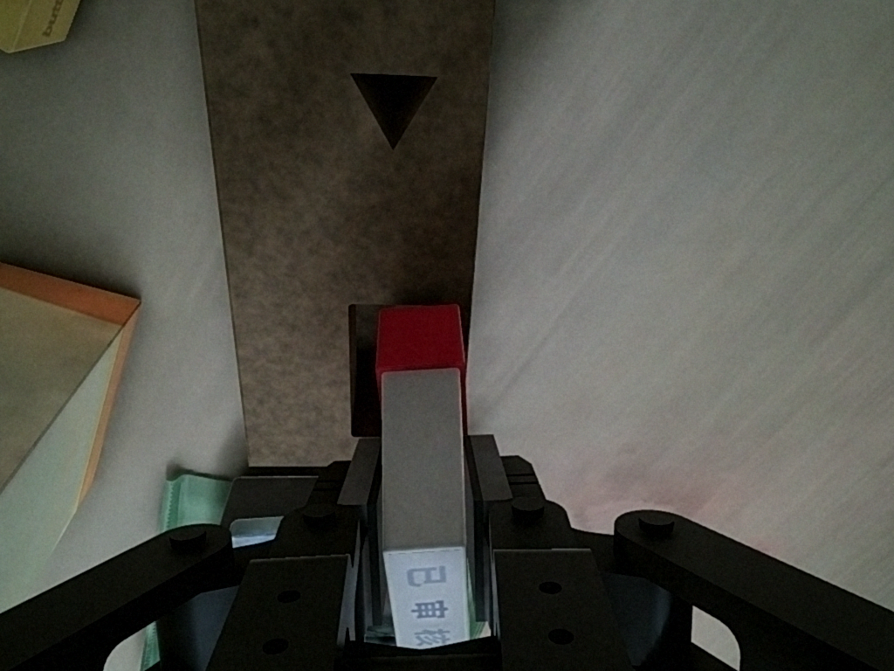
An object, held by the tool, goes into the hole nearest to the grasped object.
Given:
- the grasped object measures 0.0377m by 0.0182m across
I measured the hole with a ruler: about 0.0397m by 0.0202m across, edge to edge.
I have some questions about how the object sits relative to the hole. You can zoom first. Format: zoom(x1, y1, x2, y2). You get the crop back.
zoom(200, 130, 710, 640)
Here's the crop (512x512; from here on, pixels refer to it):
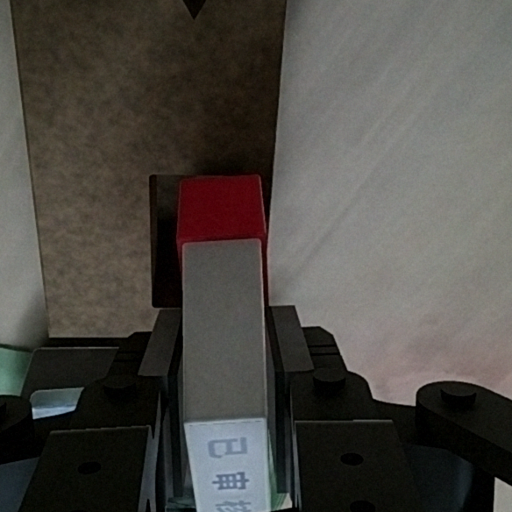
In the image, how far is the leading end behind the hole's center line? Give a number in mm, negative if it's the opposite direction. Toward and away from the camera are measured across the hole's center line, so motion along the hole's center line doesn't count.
-4.2
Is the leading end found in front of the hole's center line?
yes
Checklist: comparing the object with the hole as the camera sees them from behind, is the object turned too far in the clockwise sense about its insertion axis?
No
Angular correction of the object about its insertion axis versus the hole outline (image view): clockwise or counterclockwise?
clockwise
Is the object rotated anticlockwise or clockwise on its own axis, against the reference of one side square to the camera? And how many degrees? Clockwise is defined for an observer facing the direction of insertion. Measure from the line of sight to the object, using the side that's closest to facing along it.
anticlockwise, 3°
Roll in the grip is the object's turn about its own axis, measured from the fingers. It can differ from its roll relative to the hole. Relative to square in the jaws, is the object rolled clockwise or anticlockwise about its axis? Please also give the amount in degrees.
anticlockwise, 2°
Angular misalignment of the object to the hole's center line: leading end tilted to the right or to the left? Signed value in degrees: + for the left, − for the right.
-1
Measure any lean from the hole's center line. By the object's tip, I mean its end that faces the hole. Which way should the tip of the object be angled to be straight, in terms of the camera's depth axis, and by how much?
Away from the camera, 5°
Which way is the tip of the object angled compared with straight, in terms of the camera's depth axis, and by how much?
Toward the camera, 5°
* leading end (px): (225, 241)
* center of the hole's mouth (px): (191, 245)
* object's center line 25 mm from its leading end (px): (227, 314)
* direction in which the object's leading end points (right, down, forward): [-0.04, -0.58, 0.81]
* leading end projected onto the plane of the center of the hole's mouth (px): (224, 230)
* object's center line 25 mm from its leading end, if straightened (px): (228, 307)
